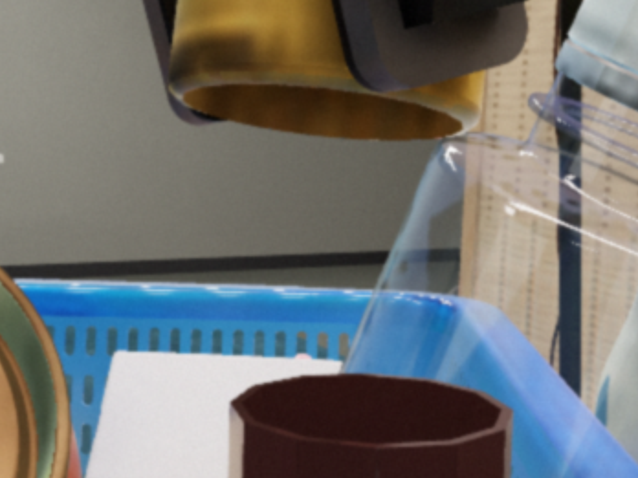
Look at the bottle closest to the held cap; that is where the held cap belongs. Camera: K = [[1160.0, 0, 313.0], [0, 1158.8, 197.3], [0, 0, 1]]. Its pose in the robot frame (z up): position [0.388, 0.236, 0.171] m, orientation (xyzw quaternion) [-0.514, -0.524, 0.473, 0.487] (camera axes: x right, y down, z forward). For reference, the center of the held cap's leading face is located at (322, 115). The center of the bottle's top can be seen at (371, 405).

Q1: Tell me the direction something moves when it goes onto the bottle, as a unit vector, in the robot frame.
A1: [0.00, 0.00, -1.00]

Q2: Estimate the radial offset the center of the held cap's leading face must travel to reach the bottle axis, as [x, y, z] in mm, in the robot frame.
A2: [9.7, 6.9, 0.0]

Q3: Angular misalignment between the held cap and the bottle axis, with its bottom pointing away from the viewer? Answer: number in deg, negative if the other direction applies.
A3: -10.2

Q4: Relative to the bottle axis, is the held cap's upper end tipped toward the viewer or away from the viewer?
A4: away

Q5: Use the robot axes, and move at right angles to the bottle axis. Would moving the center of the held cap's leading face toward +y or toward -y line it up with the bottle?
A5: +y

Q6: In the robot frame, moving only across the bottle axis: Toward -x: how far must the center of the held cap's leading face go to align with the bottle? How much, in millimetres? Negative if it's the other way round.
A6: -9.7

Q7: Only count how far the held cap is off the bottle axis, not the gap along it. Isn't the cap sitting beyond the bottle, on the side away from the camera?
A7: Yes

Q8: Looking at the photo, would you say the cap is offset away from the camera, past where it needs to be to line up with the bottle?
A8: Yes

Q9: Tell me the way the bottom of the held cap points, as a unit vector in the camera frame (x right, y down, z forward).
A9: [-0.11, 0.99, -0.10]

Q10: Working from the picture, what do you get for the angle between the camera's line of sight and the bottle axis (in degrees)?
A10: 75.5 deg

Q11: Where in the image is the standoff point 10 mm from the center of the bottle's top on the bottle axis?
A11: (373, 326)

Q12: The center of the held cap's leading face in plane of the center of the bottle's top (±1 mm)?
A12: no

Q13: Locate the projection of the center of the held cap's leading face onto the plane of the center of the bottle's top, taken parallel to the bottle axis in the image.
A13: (315, 385)
